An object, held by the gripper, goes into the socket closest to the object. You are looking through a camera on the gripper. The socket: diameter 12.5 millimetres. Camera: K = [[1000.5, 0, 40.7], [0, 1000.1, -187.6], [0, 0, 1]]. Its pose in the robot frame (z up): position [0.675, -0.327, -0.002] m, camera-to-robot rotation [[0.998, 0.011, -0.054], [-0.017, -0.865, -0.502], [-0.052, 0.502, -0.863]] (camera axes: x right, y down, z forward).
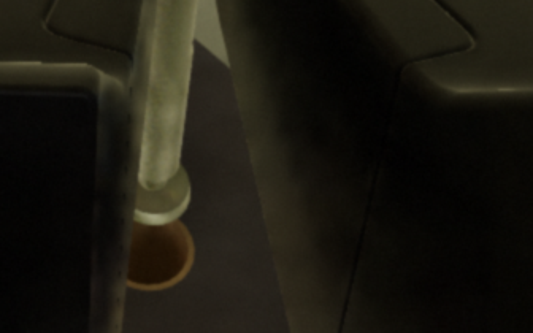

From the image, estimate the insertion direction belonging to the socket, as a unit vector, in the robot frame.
[-0.02, -1.00, 0.00]

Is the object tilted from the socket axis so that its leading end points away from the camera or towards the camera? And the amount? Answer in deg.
5° away

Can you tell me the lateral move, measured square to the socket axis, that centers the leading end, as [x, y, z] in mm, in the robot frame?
[0.0, 0.0, -1.5]

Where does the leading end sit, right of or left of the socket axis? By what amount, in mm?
0.1 mm right

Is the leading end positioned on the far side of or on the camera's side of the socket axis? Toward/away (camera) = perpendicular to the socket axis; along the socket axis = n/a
camera's side

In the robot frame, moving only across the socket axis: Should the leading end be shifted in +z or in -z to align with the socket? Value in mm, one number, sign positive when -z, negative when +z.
1.5

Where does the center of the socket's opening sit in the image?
(145, 246)

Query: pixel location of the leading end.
(150, 198)

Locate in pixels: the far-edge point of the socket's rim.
(148, 210)

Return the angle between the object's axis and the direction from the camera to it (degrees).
34

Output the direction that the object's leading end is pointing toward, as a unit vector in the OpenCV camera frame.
[0.00, 0.82, 0.57]

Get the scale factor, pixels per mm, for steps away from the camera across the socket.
5.9

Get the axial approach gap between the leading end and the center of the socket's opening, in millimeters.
12.5

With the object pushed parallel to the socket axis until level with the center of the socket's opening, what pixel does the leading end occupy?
(145, 255)

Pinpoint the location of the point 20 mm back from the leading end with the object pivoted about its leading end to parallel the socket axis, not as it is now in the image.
(159, 94)

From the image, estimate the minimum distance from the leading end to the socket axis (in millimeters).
1.5
